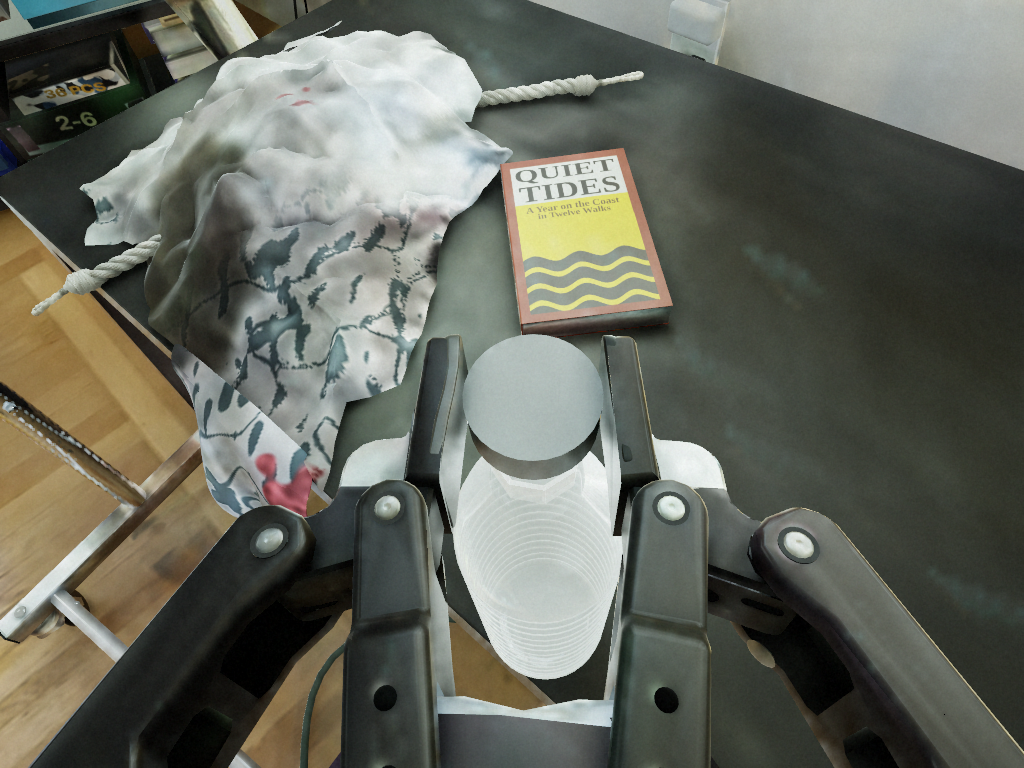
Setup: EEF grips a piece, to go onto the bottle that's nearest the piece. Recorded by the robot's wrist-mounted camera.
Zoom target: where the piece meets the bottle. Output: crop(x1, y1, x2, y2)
crop(440, 270, 720, 550)
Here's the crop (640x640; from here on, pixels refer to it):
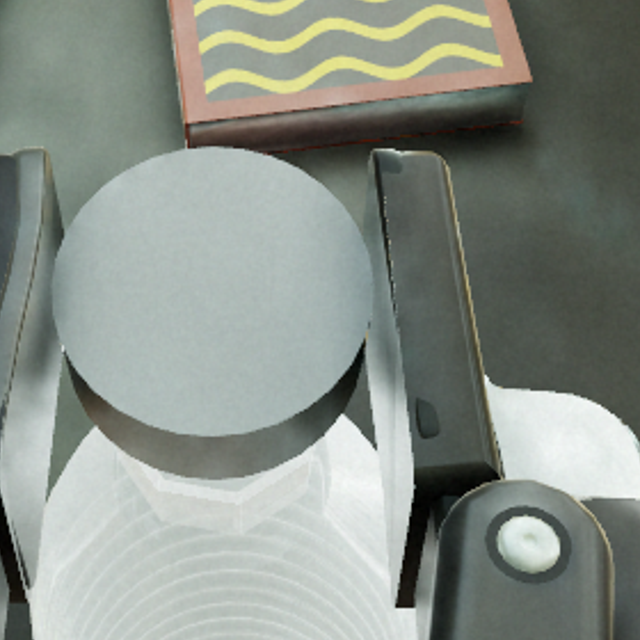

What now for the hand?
Swing the piece's back end 7° away from the viewer, pivoting on its leading end. Shift the piece 5.6 mm away from the viewer. Then guide it straight on.

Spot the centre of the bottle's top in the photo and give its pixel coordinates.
[217, 408]

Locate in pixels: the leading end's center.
[214, 337]

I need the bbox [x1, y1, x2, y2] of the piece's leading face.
[66, 207, 363, 480]

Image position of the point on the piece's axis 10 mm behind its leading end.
[211, 293]

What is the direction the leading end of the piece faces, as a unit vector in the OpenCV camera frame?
[0.05, 0.46, 0.89]

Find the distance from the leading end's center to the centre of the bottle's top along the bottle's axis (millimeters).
25.7 mm

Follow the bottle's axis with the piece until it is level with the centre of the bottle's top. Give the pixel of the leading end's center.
[220, 451]
